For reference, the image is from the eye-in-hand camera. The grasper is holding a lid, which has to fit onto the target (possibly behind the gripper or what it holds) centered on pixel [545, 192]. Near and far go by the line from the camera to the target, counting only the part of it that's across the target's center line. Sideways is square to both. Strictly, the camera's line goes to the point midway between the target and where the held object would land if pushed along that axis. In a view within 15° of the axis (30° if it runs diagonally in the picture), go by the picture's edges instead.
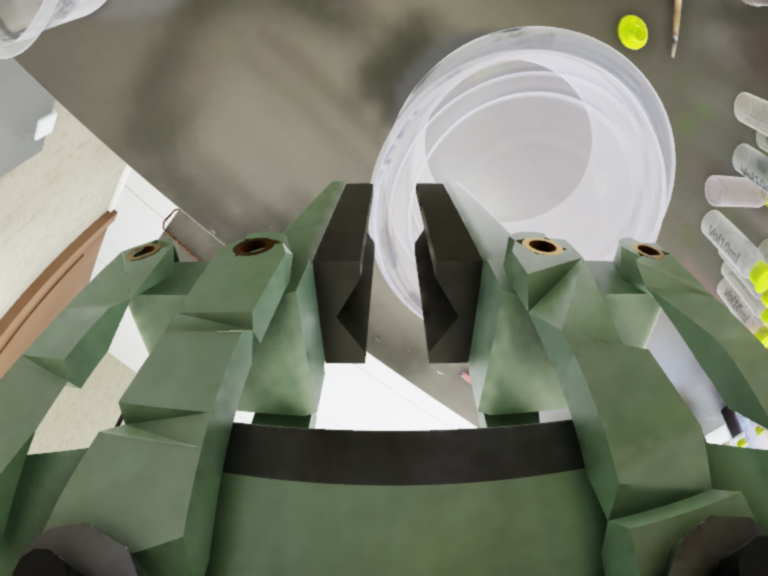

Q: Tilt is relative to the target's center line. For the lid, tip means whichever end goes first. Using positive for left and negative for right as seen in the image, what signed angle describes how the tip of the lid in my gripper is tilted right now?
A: 6.2°
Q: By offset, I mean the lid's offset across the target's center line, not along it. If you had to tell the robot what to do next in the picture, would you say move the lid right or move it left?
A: I'd say move it right.
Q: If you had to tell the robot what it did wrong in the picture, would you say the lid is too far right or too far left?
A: I'd say it's too far left.
